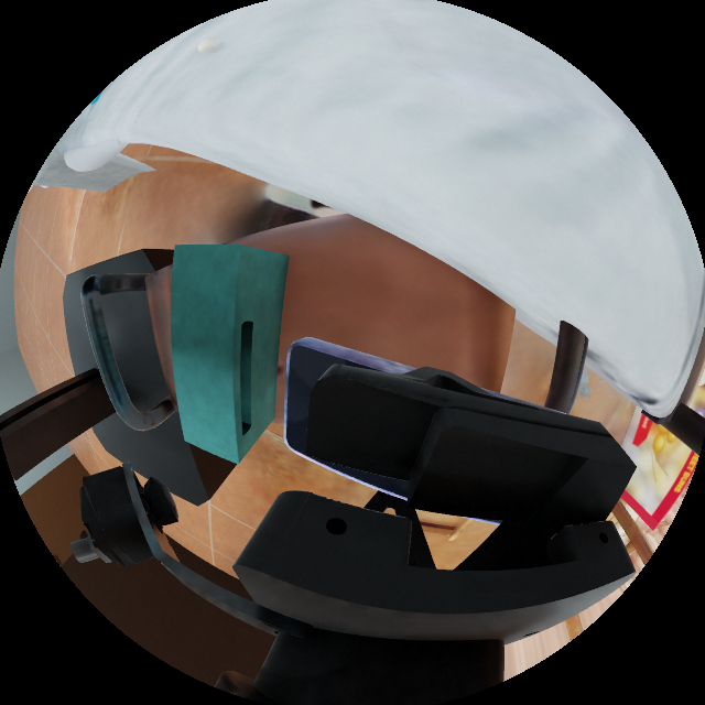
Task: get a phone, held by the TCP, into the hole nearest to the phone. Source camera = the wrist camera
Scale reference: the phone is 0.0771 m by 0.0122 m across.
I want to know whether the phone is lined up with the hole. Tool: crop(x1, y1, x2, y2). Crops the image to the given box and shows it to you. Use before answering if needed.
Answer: crop(200, 260, 390, 450)
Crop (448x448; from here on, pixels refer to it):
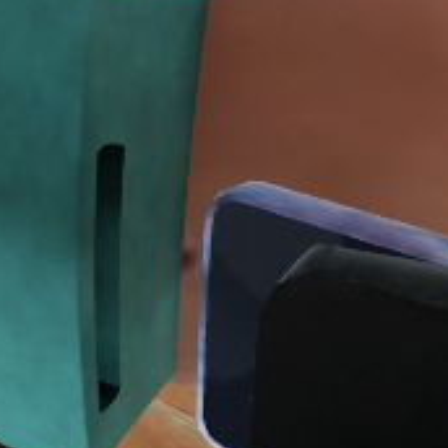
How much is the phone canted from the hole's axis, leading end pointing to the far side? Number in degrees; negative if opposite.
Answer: 13
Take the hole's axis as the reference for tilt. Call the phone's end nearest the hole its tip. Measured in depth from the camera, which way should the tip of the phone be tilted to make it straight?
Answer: Toward the camera
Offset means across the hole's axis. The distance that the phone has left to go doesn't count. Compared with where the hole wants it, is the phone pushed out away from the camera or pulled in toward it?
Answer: Pushed out
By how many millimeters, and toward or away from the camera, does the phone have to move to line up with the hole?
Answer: 2.9 mm toward the camera.
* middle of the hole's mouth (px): (107, 287)
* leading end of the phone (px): (209, 318)
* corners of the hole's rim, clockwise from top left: (97, 147), (125, 138), (120, 393), (99, 416)
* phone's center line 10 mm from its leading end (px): (241, 332)
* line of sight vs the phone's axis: 60°
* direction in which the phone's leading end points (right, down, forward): [-0.90, -0.27, 0.33]
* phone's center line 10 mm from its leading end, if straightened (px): (246, 327)
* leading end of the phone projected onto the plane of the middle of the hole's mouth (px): (111, 291)
